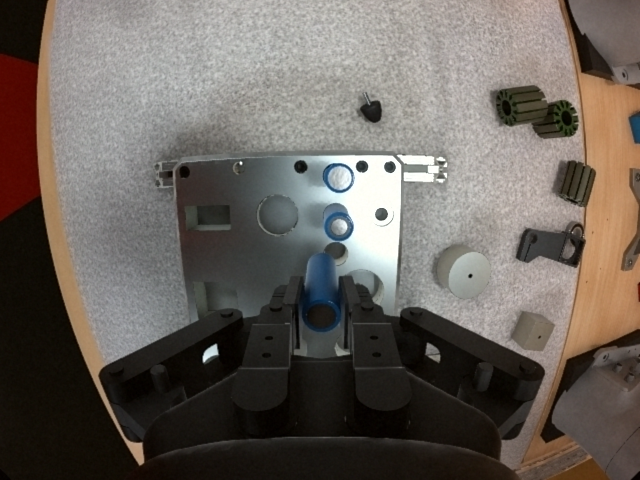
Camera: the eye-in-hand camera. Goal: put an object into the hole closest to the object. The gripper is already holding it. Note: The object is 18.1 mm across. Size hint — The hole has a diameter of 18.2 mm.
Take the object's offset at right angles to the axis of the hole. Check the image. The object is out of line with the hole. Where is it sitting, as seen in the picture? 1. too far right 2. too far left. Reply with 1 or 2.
2
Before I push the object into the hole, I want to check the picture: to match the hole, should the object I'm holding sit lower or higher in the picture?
lower
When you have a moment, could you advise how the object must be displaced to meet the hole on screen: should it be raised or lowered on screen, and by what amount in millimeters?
Lowered, 3.4 mm
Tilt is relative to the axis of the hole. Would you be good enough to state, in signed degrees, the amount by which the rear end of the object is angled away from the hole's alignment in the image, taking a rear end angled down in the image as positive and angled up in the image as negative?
+4°
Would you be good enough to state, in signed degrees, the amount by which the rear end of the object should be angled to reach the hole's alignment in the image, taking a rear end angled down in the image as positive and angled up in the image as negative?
-4°
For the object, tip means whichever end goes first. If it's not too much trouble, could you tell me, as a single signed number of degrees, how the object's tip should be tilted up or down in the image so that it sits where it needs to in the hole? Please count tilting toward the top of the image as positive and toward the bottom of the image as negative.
-4°
